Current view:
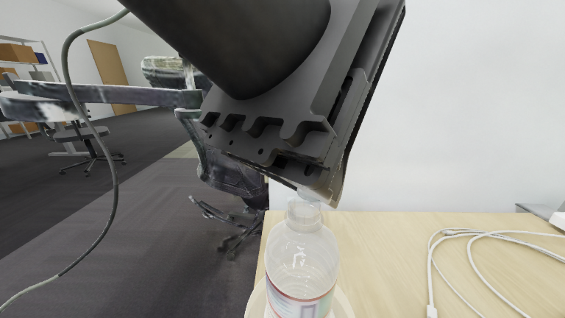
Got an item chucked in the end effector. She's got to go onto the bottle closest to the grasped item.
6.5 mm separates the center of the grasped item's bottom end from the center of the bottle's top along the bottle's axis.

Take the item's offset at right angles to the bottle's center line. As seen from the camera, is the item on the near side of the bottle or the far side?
far
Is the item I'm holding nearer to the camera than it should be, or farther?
It's farther than it should be.
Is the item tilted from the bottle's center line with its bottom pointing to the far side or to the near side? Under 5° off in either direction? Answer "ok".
ok
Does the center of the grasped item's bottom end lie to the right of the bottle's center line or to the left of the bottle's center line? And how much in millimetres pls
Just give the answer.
Right, 7.4 mm
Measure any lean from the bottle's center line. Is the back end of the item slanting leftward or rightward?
It slants leftward.
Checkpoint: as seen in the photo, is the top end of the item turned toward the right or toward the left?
left
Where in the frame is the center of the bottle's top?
(304, 205)
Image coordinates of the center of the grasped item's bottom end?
(315, 191)
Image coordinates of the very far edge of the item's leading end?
(315, 183)
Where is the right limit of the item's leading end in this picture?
(334, 193)
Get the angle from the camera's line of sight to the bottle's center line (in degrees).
52°
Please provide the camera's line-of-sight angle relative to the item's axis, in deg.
59°
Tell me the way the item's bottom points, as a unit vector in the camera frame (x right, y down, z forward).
[0.04, 0.94, 0.35]
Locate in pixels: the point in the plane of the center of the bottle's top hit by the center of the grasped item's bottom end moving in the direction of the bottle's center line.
(314, 198)
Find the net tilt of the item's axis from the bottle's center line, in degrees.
4°
